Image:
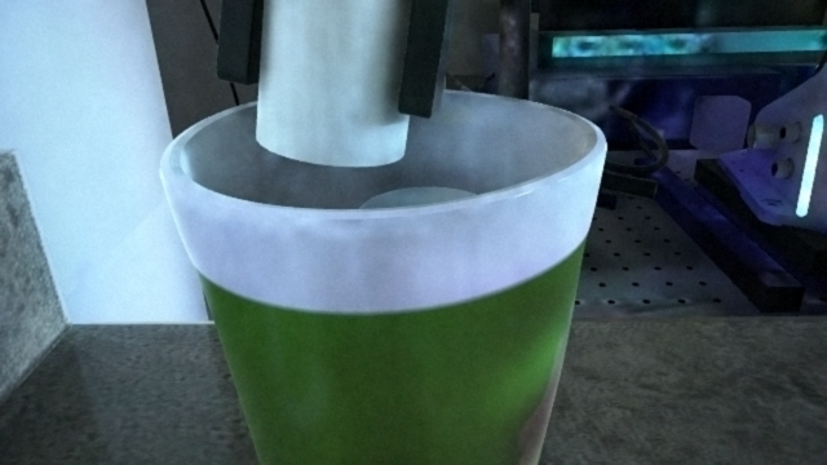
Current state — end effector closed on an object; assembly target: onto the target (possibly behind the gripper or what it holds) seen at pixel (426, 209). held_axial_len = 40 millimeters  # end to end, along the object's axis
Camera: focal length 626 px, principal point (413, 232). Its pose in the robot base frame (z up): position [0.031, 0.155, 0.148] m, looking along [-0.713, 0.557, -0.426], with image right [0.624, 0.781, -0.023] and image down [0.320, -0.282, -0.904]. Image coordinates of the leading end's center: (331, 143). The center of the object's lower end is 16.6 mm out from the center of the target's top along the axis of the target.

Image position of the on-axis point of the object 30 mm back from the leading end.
(344, 10)
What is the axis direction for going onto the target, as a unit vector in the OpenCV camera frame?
[0.02, 0.90, 0.43]
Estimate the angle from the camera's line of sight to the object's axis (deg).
74 degrees
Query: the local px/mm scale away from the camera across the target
1.6
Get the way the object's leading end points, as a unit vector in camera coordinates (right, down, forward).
[-0.14, 0.91, 0.39]
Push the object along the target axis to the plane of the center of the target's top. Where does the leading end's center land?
(337, 208)
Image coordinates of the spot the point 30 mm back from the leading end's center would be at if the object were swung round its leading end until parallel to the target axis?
(320, 9)
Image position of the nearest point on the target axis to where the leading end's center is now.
(425, 144)
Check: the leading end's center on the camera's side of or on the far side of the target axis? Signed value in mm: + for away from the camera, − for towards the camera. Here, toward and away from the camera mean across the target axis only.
3.4
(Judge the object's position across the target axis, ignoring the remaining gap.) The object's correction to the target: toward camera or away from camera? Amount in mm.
Toward camera, 3.4 mm.
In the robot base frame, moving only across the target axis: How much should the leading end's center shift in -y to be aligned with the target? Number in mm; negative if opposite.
-16.0
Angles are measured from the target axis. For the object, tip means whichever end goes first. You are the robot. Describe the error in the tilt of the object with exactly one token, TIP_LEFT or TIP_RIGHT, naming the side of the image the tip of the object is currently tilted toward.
TIP_LEFT
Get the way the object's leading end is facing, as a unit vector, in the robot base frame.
[-0.07, -0.15, -0.99]
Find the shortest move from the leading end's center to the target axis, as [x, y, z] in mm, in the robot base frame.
[15.3, 16.0, 0.0]
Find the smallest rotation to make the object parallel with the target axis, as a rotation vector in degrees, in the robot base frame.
[9, -4, 0]
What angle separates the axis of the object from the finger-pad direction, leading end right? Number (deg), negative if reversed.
1
